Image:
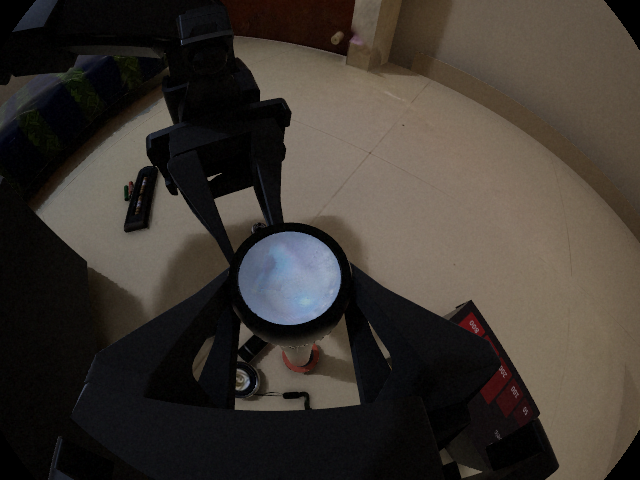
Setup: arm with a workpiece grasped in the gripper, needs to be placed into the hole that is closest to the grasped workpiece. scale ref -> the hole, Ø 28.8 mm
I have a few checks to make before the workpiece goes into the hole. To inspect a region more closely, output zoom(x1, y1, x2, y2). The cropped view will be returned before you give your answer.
zoom(250, 290, 350, 390)
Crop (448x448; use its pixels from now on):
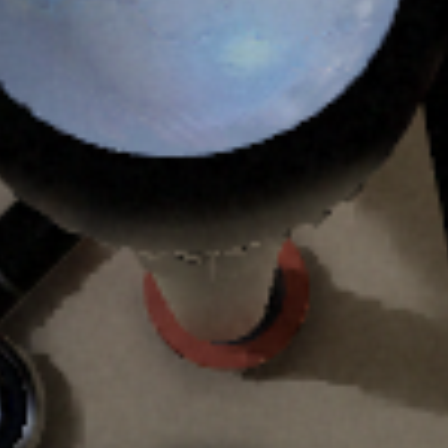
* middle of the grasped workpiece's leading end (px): (218,295)
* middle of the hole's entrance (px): (226,288)
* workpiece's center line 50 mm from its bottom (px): (215,271)
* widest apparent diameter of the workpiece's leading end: 99 px
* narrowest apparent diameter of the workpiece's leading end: 94 px
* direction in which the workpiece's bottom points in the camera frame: [-0.06, 0.54, 0.84]
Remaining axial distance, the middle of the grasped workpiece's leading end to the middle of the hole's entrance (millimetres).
Unclear from nearly end-on: about 0 to 16 mm. A side view would settle it.
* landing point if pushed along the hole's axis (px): (218,295)
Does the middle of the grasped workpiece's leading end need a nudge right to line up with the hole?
yes
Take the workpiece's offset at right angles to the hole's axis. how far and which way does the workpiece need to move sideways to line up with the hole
2 mm right
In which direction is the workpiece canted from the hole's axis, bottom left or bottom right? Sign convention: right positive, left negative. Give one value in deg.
1
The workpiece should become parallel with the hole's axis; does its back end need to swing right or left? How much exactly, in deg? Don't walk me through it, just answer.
right, 1°
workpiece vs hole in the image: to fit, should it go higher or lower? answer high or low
high
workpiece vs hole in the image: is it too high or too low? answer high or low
low
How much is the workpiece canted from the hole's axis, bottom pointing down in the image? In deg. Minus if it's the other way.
1
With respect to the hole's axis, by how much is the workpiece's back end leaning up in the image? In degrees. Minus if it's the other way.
1
